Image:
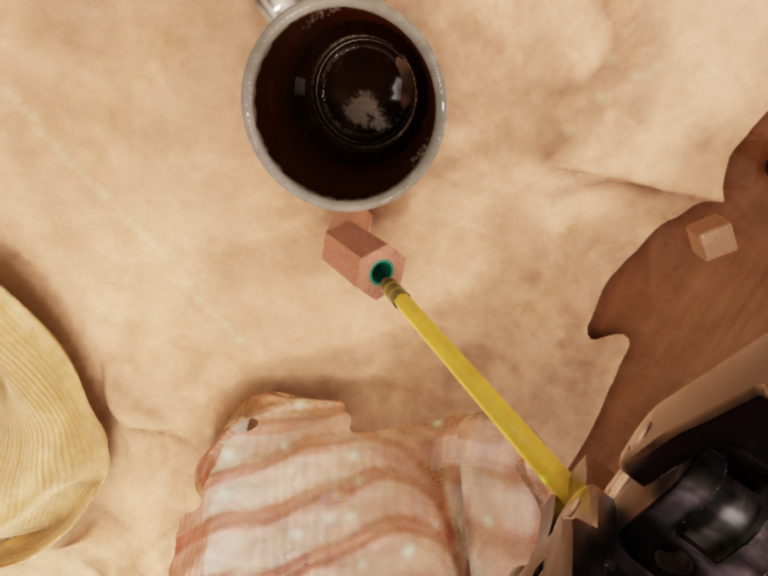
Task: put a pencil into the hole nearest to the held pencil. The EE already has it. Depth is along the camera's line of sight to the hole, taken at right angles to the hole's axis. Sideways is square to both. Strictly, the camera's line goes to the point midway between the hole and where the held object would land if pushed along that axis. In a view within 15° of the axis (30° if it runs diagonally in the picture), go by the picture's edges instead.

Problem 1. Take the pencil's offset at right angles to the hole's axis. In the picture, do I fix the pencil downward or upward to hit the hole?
Fix it upward in the picture.

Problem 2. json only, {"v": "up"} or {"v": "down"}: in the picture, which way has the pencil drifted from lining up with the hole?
{"v": "down"}

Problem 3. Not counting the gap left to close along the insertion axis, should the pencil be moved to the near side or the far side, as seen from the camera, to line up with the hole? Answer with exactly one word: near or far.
far

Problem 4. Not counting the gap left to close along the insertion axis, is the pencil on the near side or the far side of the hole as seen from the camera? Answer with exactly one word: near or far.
near

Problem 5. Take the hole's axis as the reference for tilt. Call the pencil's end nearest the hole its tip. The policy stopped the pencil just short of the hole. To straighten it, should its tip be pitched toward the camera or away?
Its tip should be pitched toward the camera.

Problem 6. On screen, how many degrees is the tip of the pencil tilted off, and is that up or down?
6.7°, up

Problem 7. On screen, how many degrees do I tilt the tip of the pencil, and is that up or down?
6.7°, down

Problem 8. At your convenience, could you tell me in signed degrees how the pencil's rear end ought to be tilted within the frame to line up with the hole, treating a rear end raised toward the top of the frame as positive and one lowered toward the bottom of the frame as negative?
+6.7°
